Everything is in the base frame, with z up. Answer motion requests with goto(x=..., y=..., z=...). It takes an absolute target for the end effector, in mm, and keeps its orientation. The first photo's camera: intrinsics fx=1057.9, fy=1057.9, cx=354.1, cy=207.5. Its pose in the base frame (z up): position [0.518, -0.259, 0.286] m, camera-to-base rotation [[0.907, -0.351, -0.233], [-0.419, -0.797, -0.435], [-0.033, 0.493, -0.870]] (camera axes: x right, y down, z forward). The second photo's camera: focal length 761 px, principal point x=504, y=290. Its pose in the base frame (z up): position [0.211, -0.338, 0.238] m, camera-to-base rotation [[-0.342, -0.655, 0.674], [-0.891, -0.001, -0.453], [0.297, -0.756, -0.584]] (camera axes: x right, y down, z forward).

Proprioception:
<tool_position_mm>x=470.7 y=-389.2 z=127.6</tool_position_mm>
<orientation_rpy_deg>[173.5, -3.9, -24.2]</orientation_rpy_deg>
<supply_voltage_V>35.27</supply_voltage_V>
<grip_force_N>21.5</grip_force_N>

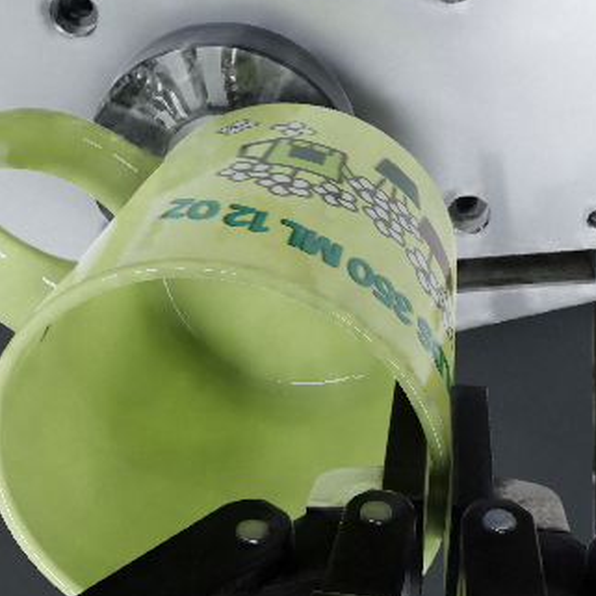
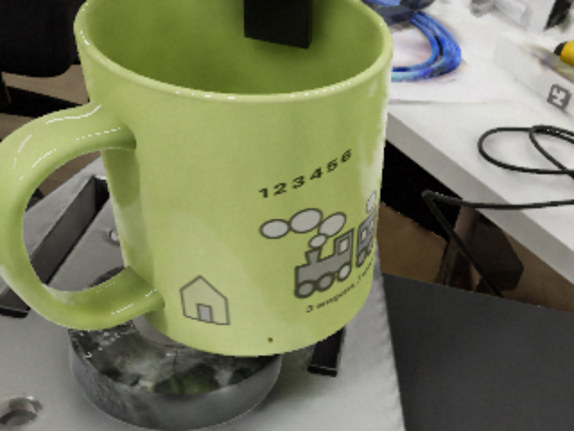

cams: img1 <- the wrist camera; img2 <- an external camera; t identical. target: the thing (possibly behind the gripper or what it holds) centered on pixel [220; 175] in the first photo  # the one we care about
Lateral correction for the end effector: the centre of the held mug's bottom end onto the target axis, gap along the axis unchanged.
goto(x=459.5, y=-364.8, z=127.6)
